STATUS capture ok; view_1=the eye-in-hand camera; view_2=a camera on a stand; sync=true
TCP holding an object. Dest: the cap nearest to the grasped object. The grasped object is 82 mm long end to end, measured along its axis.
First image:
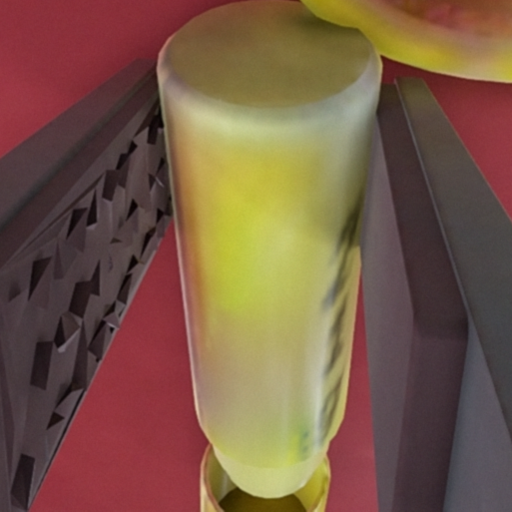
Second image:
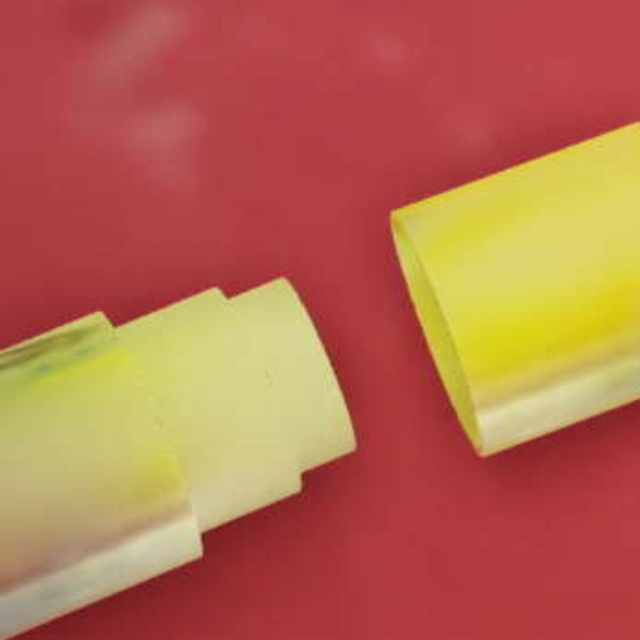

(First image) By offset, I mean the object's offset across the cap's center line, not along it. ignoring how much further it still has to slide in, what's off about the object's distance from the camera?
it's too close

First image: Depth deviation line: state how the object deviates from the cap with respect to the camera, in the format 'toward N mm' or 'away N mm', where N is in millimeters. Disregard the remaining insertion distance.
toward 2 mm

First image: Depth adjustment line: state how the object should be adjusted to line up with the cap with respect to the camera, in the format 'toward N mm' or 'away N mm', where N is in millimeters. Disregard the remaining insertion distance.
away 2 mm

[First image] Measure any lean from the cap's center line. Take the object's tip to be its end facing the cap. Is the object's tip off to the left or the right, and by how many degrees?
The right, 3.0°

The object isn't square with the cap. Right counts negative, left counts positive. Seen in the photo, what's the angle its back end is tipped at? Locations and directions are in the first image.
3.0°

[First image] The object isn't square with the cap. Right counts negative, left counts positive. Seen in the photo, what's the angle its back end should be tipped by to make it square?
-3.0°
